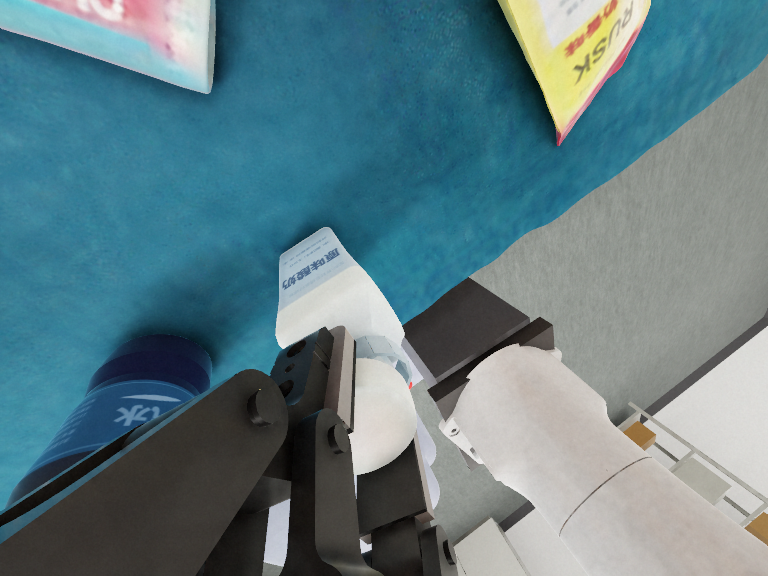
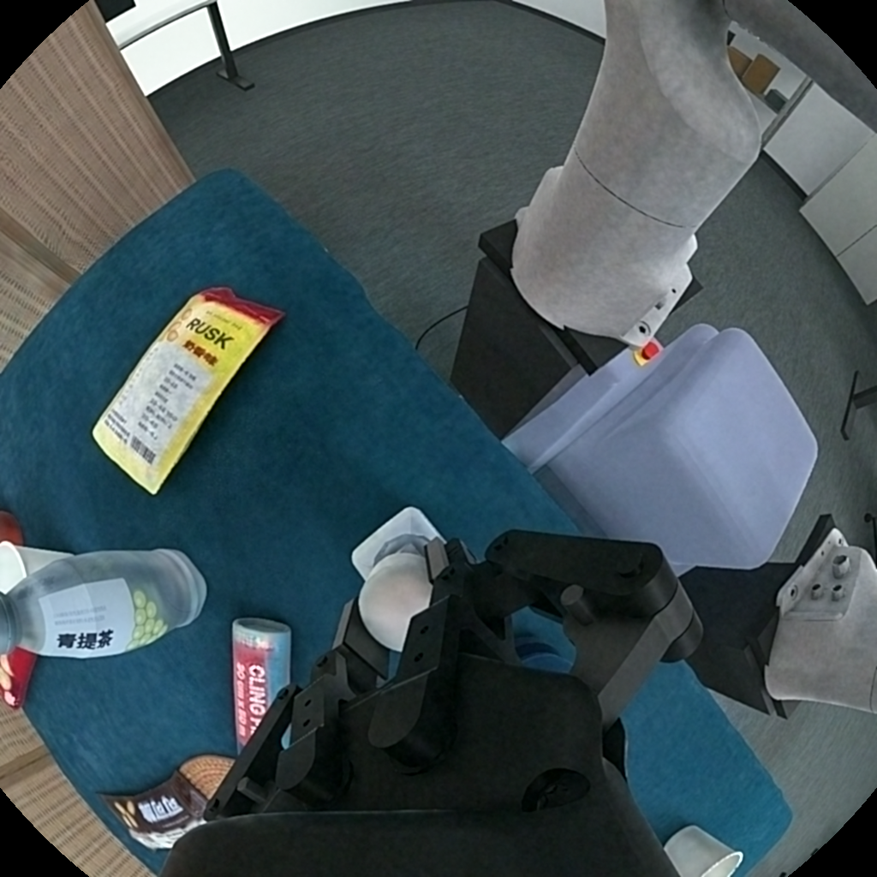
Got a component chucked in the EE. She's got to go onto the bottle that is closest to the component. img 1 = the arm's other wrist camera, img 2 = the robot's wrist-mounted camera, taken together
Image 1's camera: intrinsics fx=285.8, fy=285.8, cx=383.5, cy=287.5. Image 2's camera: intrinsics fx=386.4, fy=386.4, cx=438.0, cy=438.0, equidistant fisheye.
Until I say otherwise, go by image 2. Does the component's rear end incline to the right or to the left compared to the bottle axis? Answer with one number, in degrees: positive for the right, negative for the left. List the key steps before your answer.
Leading end at (408, 595)
10 mm back along its center line: (405, 604)
If it were straight, that would be at (407, 600)
The difference has a component of 2.4 px to the left
At about 2.65 px/mm, that's 2.4 / 2.65 = 0.9 mm
Its rear end leans asin(0.9 / 10) = 5° that way, so its leading end points to the right
=> -5
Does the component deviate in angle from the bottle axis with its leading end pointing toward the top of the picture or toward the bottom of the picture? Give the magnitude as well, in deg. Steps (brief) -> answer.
Leading end at (408, 595)
10 mm back along its center line: (405, 604)
If it were straight, that would be at (407, 600)
The difference has a component of 4.7 px toward the bottom of the picture
At about 2.52 px/mm, that's 4.7 / 2.52 = 1.9 mm
Its rear end leans asin(1.9 / 10) = 11° that way, so its leading end points toward the top of the picture
=> up, 11°
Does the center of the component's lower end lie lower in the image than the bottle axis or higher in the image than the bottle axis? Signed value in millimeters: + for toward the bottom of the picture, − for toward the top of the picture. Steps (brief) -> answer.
Leading end at (408, 595), bottle at (410, 571)
Gap along the axis ≈ 6.0 mm
Pushed straight on, it lands at (408, 593)
Its miss has a component of 21.1 px toward the bottom of the picture
Scale that way ≈ 2.31 px/mm
Offset = 21.1 / 2.31 = 9.1 mm
=> 9.1
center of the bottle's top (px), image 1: (373, 386)
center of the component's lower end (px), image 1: (355, 400)
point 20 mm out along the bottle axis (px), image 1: (394, 431)
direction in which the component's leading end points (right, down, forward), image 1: [-0.20, -0.34, 0.92]
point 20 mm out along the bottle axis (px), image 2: (410, 578)
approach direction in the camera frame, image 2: [-0.06, 0.22, 0.97]
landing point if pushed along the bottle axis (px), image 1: (350, 387)
